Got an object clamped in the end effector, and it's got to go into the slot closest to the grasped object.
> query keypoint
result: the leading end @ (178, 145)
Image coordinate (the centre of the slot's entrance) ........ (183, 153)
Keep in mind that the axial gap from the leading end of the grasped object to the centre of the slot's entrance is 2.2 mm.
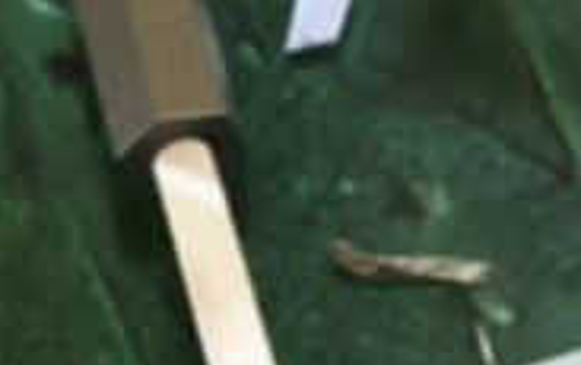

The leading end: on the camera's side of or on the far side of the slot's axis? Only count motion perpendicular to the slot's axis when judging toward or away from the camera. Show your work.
Leading end at (178, 145), slot at (183, 153)
Gap along the axis ≈ 2.2 mm
Pushed straight in, it lands at (175, 133)
Its miss has a component of 21.3 px towards the camera
Scale that way ≈ 3.76 px/mm
Offset = 21.3 / 3.76 = 5.7 mm
=> Camera's side
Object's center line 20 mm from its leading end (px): (208, 256)
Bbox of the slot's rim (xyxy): [144, 132, 221, 174]
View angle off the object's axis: 55°
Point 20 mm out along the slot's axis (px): (213, 262)
